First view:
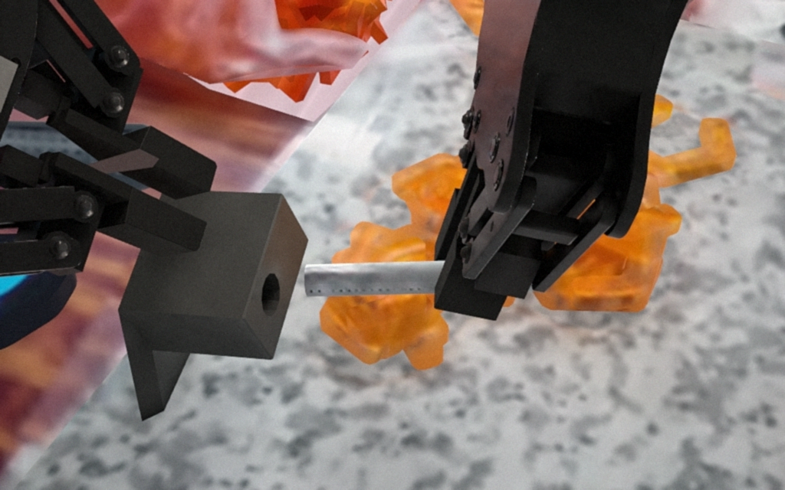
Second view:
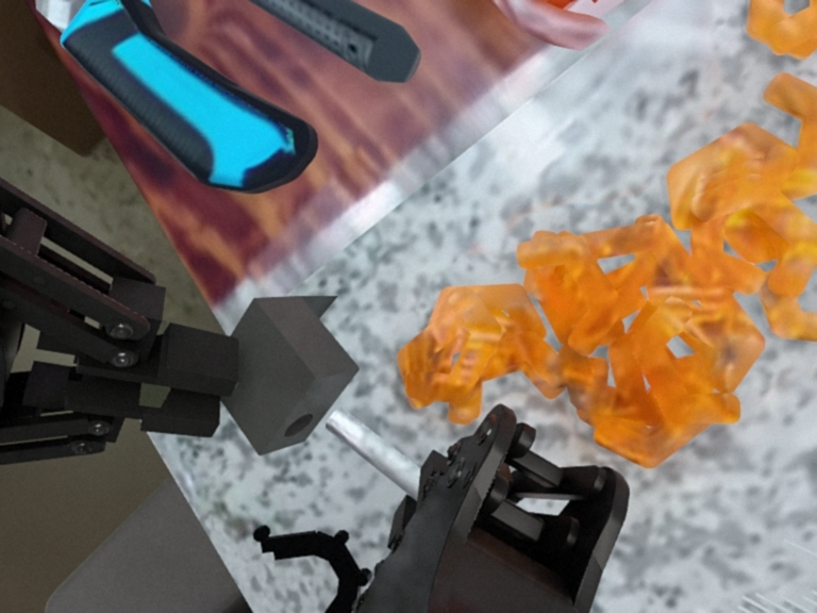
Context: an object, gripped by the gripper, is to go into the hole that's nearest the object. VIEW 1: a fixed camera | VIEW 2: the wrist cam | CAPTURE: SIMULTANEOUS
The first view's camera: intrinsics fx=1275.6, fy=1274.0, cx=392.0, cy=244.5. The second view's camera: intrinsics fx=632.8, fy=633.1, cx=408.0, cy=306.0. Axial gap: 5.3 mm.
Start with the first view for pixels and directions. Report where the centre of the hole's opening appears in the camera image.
x=270, y=294
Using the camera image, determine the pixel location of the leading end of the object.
x=307, y=280
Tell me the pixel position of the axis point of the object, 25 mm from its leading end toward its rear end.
x=410, y=278
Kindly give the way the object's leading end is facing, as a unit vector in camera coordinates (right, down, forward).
[-0.99, 0.03, 0.12]
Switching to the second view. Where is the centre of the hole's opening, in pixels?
x=298, y=425
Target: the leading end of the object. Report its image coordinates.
x=334, y=418
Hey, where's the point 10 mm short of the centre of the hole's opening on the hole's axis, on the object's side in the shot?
x=317, y=450
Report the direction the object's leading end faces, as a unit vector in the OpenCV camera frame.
[-0.78, -0.53, 0.32]
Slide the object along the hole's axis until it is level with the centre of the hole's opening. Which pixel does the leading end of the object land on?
x=324, y=405
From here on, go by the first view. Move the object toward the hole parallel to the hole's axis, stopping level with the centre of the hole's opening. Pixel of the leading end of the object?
x=287, y=279
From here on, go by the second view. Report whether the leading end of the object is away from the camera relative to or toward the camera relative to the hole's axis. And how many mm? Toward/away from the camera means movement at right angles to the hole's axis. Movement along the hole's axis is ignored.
toward, 0.5 mm
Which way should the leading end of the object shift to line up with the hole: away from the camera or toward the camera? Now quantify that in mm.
away, 0.5 mm
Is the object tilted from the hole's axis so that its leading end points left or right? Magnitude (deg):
left, 13°
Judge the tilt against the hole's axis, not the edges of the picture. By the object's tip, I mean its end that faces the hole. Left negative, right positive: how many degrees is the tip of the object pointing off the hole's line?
-13°
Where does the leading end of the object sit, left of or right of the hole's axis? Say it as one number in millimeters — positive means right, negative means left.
9.7
